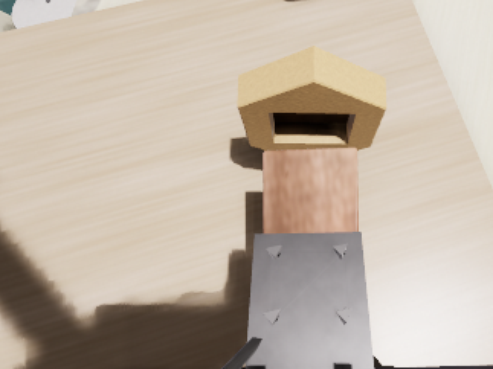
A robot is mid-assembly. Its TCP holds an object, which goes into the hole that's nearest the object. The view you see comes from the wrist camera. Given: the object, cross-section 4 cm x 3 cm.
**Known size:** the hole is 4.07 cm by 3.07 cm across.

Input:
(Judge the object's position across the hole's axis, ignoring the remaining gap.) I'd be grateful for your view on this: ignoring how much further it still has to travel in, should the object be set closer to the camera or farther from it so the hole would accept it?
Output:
farther
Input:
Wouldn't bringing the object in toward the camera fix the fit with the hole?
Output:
No
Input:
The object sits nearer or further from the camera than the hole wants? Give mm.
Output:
Nearer, 12.8 mm.
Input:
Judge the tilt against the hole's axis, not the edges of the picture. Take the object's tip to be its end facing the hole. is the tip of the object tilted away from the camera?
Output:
no
